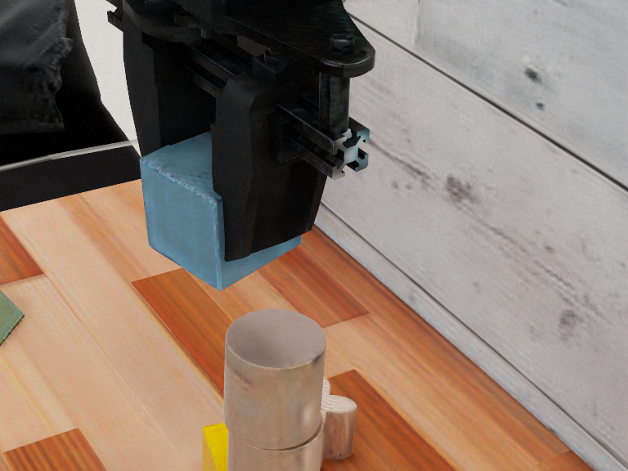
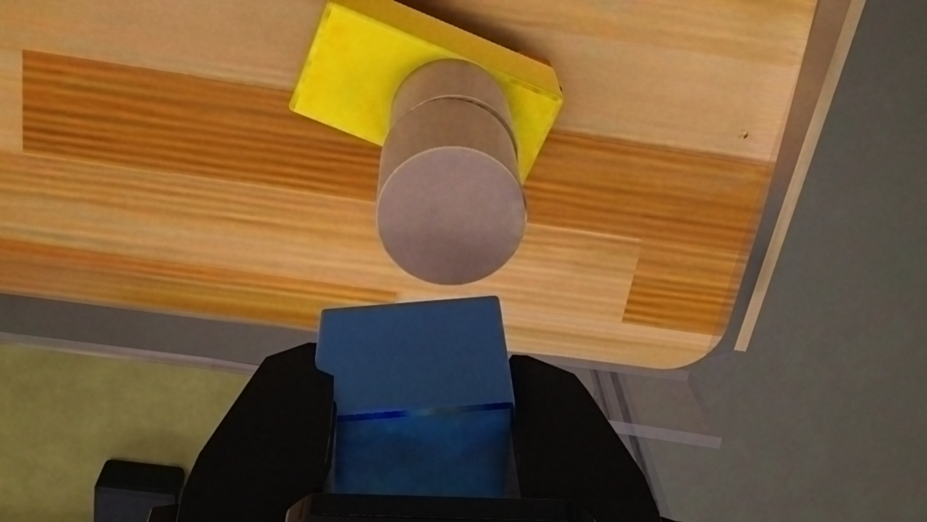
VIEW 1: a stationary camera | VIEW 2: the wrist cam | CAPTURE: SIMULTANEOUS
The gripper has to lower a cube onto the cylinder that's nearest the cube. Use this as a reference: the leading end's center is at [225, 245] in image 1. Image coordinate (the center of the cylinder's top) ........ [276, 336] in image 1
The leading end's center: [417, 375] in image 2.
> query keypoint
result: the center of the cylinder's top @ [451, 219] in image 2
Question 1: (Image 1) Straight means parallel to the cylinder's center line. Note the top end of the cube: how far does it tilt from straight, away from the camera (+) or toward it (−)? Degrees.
-3°
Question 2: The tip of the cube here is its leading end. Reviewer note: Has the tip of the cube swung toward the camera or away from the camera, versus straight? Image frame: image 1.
The tip has swung 3° away from the camera.
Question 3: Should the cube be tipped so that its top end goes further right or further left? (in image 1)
right
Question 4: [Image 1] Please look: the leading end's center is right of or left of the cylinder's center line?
Left
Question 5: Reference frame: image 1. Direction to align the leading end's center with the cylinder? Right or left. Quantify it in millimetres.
15.2 mm right
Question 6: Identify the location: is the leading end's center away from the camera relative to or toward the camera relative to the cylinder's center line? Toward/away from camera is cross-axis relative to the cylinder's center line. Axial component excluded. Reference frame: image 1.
Toward
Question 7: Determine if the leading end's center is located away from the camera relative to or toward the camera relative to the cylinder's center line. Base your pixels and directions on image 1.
Toward
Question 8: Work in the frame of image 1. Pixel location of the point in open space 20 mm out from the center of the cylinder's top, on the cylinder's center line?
[279, 279]
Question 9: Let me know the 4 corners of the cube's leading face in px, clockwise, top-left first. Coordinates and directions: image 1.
[147, 246], [230, 202], [302, 244], [218, 293]
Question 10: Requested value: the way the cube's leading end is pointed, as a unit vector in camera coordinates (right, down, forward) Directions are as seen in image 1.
[0.00, 0.81, 0.58]
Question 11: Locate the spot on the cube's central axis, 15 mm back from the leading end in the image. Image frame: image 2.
[417, 432]
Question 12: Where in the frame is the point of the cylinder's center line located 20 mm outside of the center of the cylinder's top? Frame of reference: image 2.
[454, 264]
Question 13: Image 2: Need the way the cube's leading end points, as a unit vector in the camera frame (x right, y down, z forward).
[-0.04, -0.51, 0.86]
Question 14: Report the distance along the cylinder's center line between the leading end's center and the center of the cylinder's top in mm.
33.2 mm
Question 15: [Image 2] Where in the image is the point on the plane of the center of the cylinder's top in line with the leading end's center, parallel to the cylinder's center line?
[417, 286]
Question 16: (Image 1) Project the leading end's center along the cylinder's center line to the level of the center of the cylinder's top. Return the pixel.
[222, 343]
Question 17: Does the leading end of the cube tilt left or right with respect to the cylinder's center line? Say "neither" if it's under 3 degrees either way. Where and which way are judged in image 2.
neither
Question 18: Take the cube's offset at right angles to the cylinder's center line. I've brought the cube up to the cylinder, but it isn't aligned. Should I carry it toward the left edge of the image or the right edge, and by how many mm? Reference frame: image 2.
The right edge, 6.8 mm
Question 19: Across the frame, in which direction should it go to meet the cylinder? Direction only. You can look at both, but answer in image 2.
right
